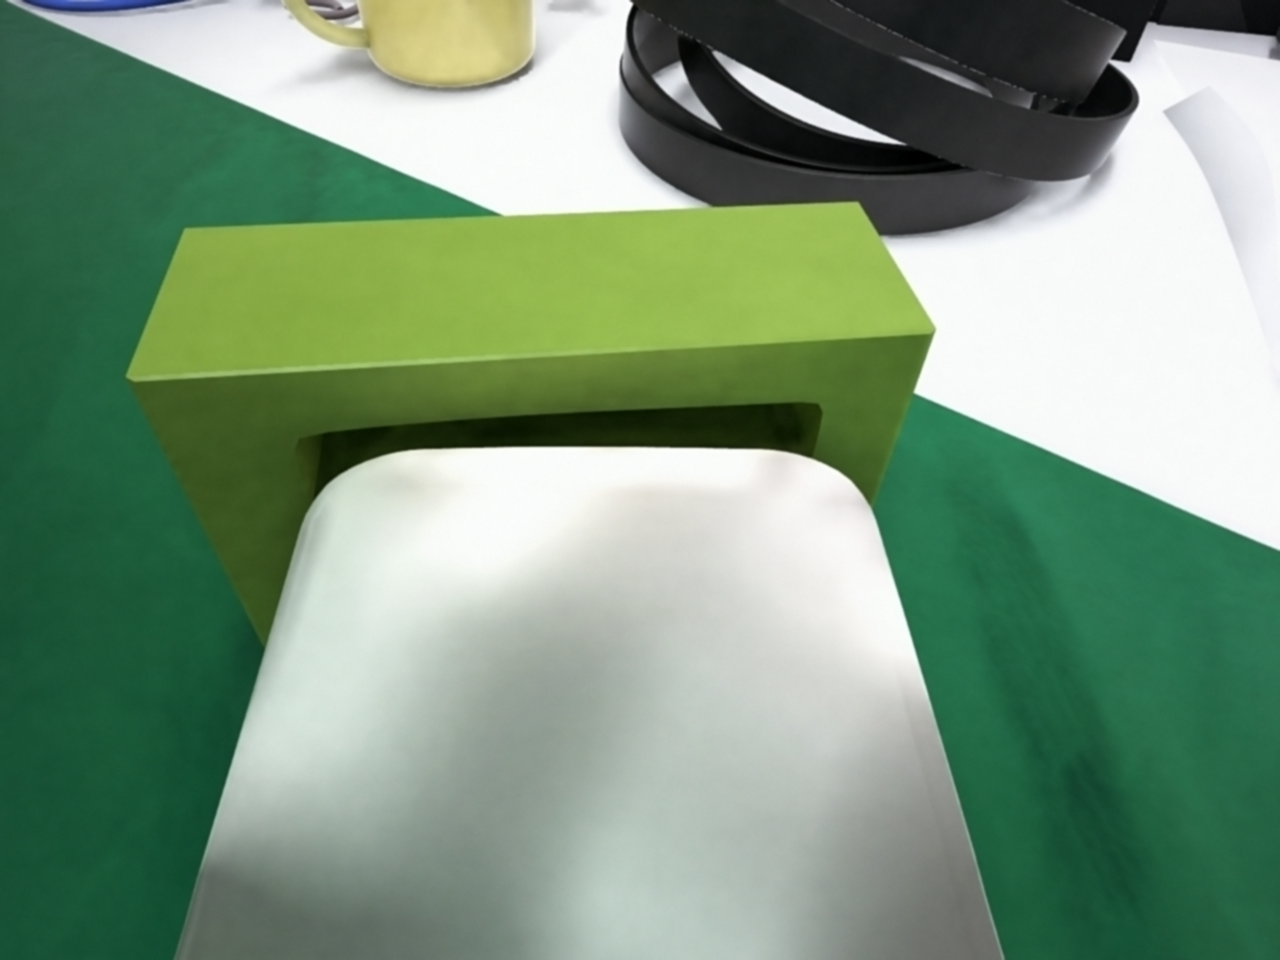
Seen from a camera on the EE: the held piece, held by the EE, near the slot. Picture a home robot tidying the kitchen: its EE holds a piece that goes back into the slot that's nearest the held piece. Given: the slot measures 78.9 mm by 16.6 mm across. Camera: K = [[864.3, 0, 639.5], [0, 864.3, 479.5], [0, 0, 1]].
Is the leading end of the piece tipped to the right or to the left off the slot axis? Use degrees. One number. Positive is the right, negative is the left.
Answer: +5.5

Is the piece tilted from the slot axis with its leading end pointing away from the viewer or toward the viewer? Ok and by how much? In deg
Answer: Away, 0.7°

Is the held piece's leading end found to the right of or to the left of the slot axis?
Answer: Right

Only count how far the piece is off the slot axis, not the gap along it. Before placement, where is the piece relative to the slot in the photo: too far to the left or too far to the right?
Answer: It's too far to the right.

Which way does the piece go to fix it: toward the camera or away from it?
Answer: Away from the camera, 5 mm.

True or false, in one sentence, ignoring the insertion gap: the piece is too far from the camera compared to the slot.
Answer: False, it is not too far from the camera.

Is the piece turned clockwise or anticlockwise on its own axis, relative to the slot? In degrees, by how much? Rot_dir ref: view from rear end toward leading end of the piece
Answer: Anticlockwise, 0.4°

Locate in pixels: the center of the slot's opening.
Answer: (569, 452)

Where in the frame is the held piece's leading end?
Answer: (592, 469)

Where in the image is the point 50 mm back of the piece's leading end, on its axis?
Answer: (597, 821)

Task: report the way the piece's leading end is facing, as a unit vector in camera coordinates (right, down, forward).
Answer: [-0.05, -0.73, 0.69]

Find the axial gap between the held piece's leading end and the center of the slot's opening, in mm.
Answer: 9 mm

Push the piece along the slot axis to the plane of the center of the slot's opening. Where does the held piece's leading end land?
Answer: (586, 427)
